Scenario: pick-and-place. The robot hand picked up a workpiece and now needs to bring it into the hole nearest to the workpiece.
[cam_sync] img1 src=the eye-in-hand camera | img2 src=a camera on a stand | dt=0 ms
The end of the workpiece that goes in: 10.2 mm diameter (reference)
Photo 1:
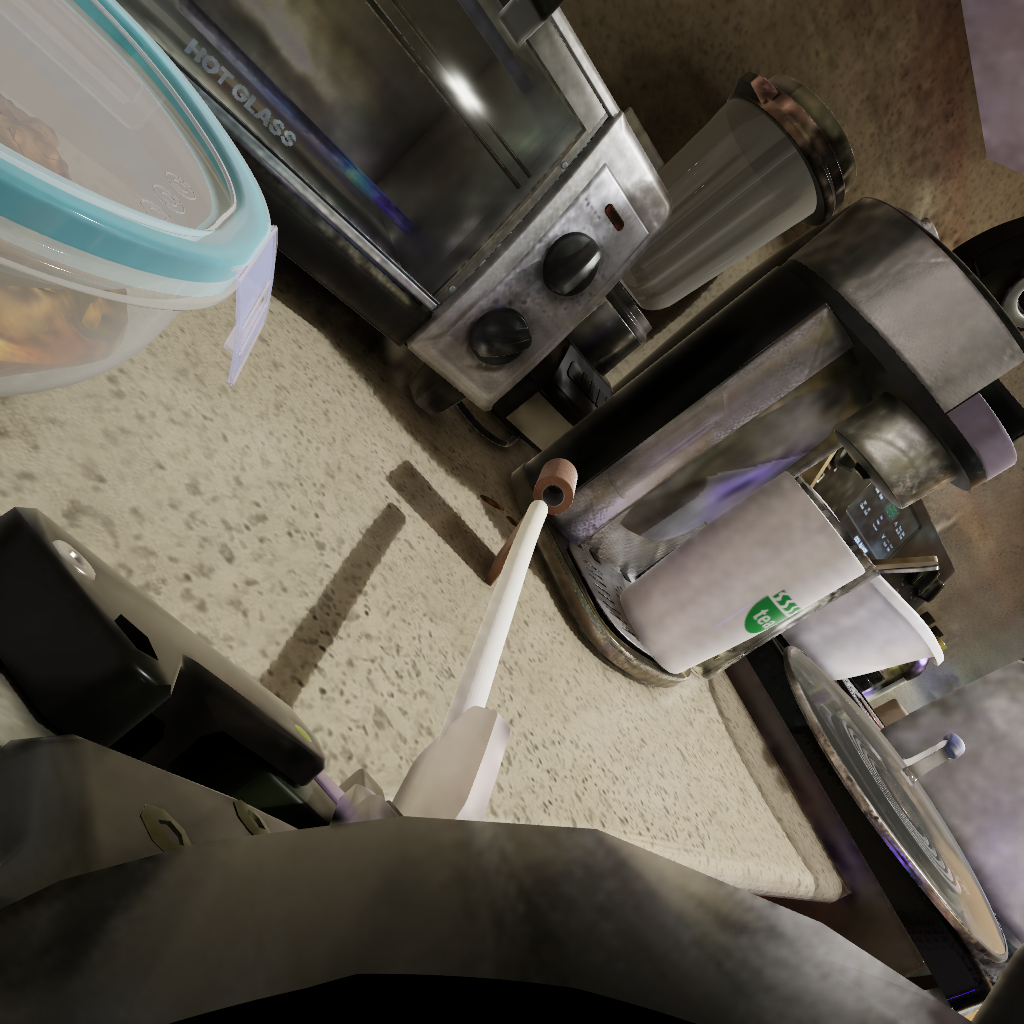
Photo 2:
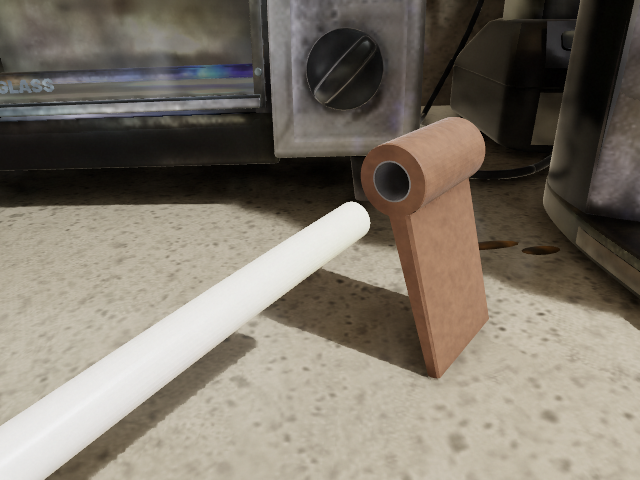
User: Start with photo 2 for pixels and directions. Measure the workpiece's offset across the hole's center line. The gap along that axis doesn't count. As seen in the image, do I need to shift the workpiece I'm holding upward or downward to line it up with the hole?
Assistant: upward
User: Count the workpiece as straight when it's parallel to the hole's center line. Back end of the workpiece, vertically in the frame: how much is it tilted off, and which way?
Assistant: 3°, down
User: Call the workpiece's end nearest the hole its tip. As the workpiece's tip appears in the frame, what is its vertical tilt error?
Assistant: Tip tilted up
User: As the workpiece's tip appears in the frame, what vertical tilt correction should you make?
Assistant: Tip tilted down
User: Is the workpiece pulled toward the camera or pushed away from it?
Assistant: pushed
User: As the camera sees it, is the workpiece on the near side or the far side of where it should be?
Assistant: the far side
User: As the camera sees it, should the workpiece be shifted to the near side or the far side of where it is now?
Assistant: the near side
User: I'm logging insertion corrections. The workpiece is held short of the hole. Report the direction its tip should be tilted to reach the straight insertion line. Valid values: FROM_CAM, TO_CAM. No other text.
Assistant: FROM_CAM
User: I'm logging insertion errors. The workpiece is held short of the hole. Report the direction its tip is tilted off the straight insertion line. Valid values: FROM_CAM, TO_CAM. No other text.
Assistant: TO_CAM
